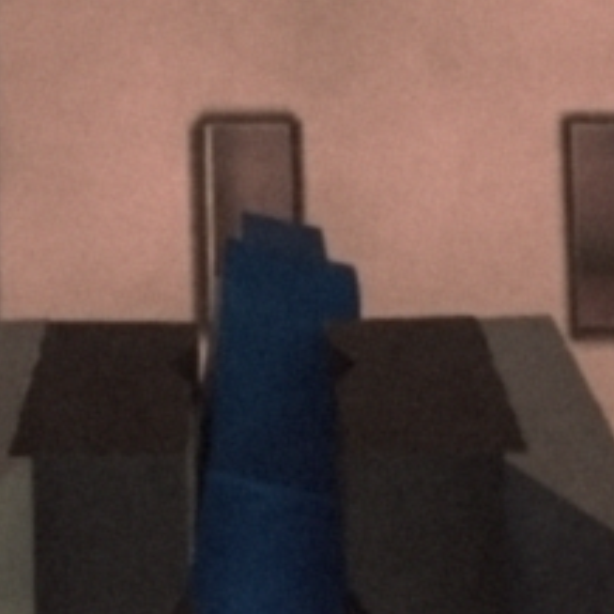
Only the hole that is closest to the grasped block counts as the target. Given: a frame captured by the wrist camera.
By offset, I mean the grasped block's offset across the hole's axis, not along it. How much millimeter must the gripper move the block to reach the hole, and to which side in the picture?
1.3 mm to the left
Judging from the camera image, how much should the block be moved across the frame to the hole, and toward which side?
1.3 mm toward the left
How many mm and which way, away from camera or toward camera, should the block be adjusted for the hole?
3.3 mm away from the camera.
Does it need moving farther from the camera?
Yes.
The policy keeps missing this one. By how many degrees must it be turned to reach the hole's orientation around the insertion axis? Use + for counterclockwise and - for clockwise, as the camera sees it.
11°
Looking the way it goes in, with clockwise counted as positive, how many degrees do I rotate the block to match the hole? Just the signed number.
-11
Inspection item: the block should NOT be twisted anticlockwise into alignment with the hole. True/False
False
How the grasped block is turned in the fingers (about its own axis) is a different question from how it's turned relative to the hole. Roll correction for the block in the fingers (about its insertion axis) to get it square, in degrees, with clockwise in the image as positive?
-11°
